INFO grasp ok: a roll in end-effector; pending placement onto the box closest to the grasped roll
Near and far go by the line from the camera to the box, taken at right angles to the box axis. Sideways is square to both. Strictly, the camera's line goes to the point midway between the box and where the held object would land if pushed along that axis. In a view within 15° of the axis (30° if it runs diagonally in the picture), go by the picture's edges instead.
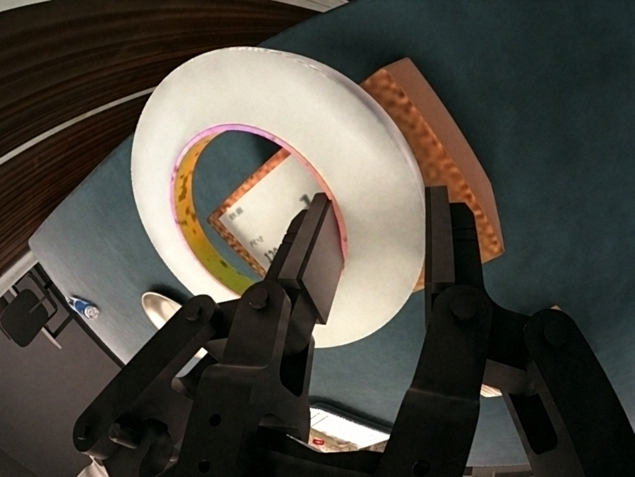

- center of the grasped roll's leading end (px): (265, 219)
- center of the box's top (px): (337, 236)
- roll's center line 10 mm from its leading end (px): (253, 232)
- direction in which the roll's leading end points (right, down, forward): [0.31, -0.52, 0.79]
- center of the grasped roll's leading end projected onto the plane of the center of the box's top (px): (278, 204)
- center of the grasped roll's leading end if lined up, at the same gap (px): (328, 253)
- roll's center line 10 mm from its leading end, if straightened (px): (253, 233)

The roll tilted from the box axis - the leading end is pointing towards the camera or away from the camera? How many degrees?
away, 4°

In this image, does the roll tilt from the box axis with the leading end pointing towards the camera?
no

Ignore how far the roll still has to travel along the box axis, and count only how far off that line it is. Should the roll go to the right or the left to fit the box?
It should go to the right.

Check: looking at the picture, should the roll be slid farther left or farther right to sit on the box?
Farther right
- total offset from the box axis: 28.2 mm
